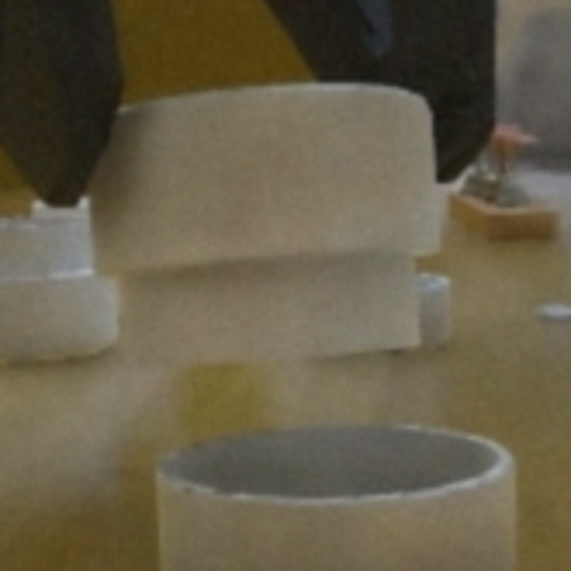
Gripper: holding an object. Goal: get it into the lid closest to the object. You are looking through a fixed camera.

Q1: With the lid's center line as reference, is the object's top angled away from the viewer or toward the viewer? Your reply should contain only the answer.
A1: Away
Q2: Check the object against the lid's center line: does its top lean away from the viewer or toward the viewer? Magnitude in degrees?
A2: 8 degrees away
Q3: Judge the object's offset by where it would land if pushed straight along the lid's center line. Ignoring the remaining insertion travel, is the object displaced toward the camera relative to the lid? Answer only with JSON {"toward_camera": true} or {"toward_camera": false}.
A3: {"toward_camera": false}
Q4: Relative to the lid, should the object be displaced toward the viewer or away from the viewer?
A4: Toward the viewer
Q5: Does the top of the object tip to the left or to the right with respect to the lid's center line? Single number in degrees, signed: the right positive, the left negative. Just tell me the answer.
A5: -2
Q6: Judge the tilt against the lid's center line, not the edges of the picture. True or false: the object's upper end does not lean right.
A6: true
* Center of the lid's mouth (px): (333, 458)
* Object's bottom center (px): (273, 356)
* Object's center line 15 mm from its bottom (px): (262, 204)
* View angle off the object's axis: 89 degrees
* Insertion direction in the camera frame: [0.04, 0.98, 0.19]
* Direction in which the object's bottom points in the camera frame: [0.07, 1.00, 0.06]
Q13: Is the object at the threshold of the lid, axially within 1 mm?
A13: No
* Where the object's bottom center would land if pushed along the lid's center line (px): (276, 442)
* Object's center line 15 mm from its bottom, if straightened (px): (268, 203)
